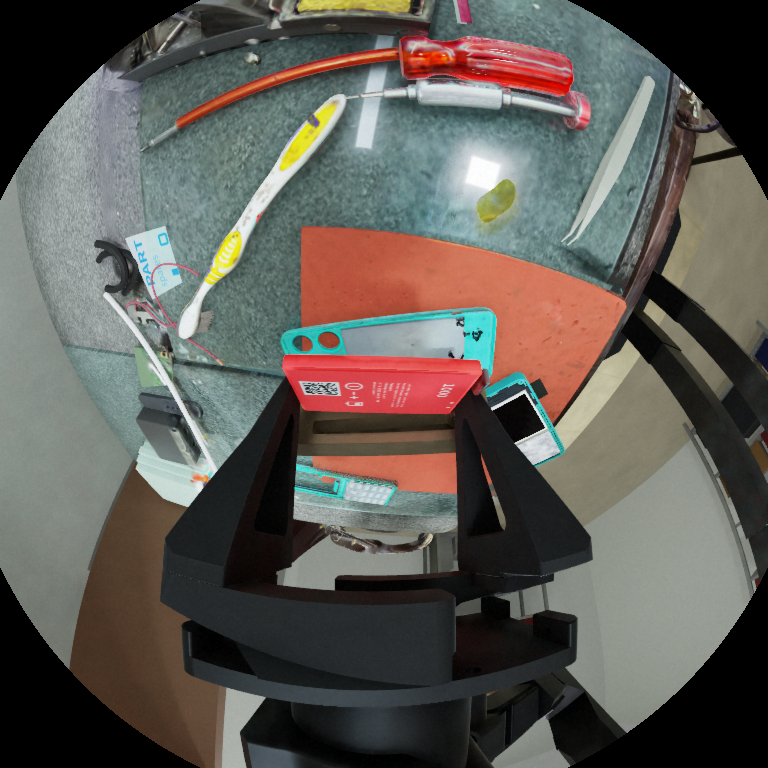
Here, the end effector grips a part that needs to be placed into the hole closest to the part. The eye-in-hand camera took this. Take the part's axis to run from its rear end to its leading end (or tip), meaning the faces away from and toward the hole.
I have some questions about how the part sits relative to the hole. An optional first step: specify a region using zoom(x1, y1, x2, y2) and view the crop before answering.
zoom(170, 260, 480, 570)
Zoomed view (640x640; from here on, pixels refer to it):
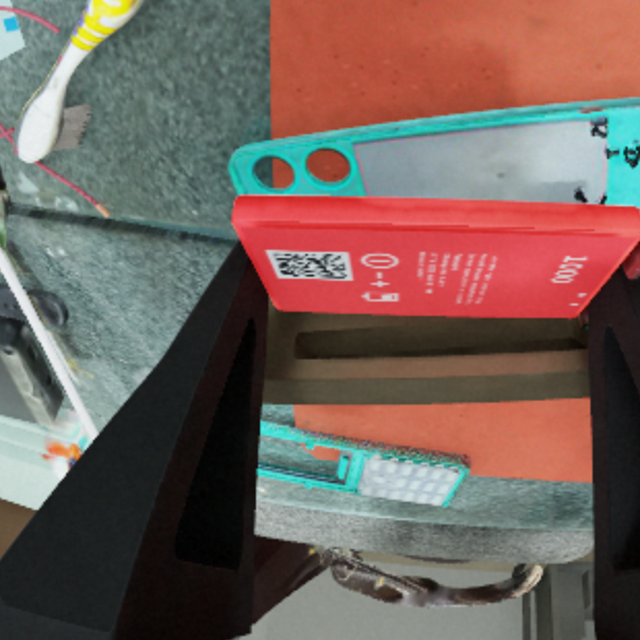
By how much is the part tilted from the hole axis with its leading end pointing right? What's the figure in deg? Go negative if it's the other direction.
-9
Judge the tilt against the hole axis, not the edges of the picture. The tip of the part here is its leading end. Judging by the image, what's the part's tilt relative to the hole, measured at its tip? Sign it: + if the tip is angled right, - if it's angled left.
-9°
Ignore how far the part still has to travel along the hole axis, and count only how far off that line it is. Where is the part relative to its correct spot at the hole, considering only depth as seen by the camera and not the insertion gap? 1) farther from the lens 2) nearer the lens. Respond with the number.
1
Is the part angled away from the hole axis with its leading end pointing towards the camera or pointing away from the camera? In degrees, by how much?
12° away
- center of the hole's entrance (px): (438, 336)
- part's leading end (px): (434, 306)
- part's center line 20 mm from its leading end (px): (440, 270)
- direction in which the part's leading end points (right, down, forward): [-0.07, 0.42, 0.91]
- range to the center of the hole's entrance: 14.0 cm
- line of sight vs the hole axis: 27°
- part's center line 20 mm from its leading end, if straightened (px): (417, 257)
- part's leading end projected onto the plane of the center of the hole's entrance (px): (441, 325)
